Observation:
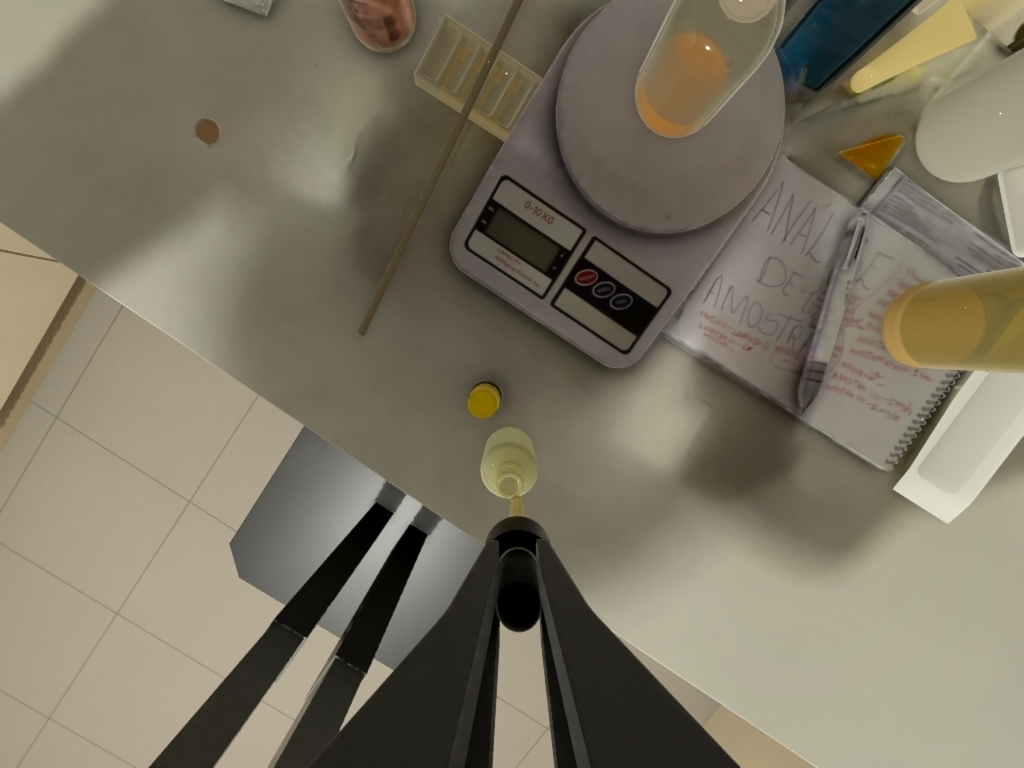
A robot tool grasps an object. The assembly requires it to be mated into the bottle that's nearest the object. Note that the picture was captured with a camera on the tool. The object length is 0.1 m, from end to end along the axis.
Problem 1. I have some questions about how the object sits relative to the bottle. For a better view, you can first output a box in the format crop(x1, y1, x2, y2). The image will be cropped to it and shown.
crop(470, 440, 570, 540)
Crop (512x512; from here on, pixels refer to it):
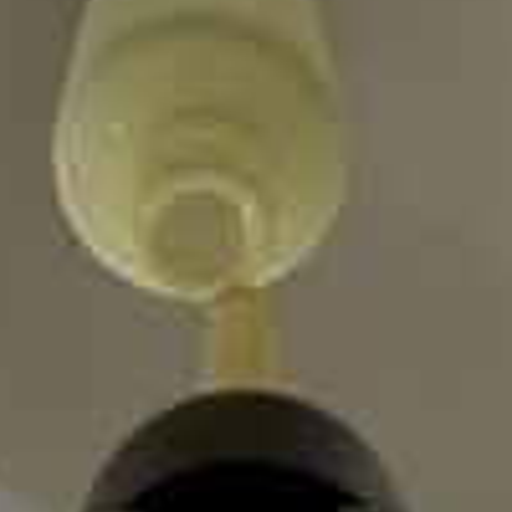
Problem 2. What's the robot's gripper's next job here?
Swing the object's rear end 9° away from the camera, pivoting on its leading end. Shift the object 3.9 mm left and 4.2 mm away from the camera. Then push it straight in.
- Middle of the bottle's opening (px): [202, 234]
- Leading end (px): [239, 303]
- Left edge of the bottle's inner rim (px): [155, 236]
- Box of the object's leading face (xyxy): [212, 276, 265, 330]
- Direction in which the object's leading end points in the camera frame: [0.01, 0.05, 1.00]
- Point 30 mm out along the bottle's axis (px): [202, 350]
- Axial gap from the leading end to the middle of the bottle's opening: 28.5 mm
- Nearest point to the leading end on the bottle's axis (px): [202, 343]
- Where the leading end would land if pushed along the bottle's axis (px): [234, 199]
